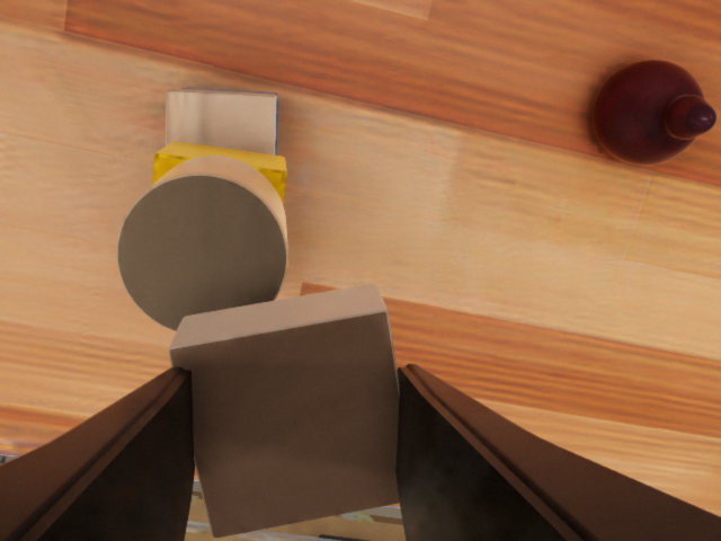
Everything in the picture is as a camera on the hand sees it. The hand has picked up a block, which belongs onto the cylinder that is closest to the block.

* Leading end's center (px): (296, 386)
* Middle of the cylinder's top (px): (203, 258)
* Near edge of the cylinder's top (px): (212, 173)
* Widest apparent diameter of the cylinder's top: 174 px
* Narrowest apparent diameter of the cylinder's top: 164 px
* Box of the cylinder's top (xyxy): [115, 173, 288, 337]
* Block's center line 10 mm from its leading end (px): (297, 414)
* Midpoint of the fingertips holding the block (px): (291, 386)
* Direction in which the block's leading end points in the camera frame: [-0.10, -0.24, 0.97]
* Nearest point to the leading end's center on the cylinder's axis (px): (188, 296)
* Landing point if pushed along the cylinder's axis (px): (293, 335)
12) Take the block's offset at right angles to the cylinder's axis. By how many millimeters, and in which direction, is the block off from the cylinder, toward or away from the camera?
12.7 mm away from the camera
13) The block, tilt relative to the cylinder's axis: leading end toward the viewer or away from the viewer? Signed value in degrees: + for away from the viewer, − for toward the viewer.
1
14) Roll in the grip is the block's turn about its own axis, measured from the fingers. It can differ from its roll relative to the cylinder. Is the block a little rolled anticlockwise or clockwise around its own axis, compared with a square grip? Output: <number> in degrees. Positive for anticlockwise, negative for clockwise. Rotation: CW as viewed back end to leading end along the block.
11
